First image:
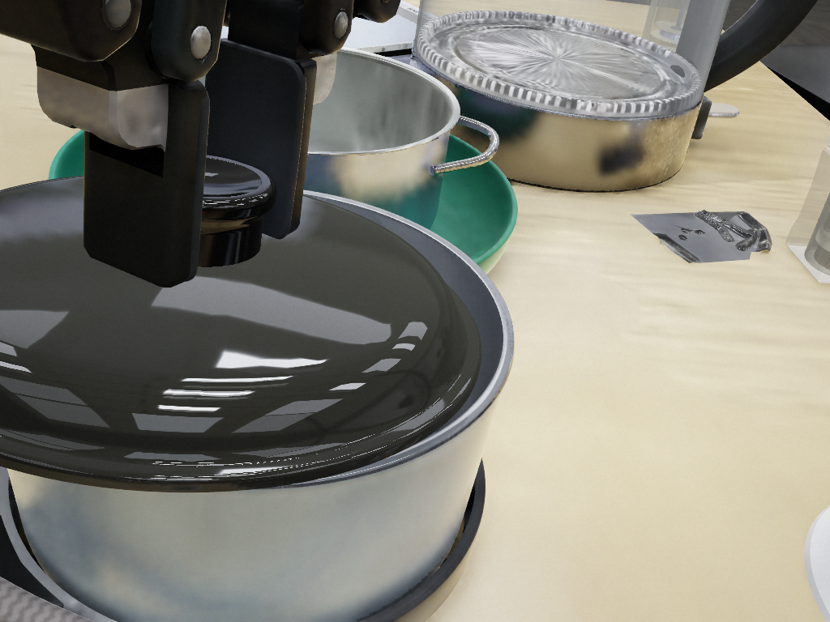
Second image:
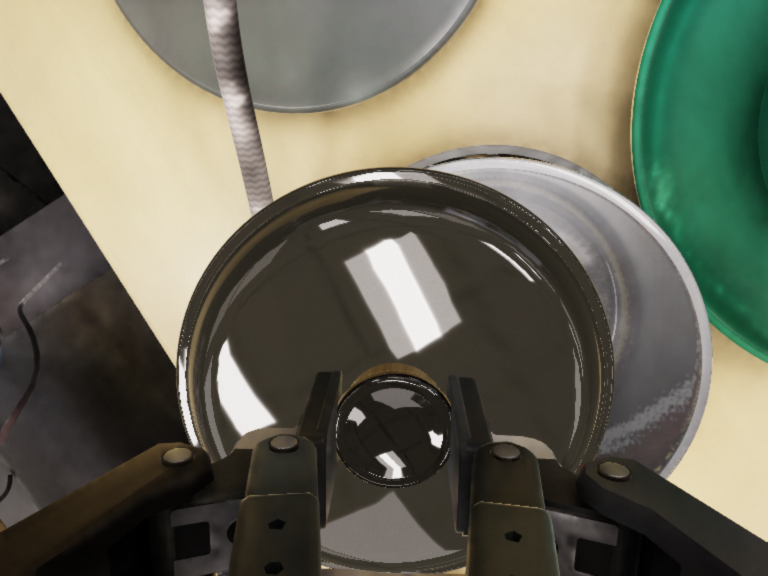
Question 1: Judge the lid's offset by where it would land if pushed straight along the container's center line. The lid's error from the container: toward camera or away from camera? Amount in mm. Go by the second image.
Away from camera, 4 mm.
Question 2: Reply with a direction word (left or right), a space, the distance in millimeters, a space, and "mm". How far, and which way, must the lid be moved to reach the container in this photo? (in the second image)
right 26 mm
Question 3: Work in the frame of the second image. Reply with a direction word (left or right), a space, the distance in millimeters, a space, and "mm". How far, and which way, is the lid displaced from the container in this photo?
left 26 mm
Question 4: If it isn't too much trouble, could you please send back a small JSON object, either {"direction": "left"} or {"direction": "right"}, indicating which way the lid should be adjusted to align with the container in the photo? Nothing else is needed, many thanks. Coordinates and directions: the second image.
{"direction": "right"}
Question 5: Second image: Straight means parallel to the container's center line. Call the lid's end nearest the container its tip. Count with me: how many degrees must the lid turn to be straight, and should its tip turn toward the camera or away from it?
2 degrees, toward the camera.
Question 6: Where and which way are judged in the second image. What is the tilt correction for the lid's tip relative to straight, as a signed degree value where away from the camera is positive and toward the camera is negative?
-2°
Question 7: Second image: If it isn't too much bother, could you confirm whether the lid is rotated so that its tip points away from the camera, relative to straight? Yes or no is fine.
Yes
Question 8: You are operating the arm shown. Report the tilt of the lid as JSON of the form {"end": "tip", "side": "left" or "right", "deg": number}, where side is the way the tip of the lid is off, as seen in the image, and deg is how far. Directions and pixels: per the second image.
{"end": "tip", "side": "left", "deg": 8}
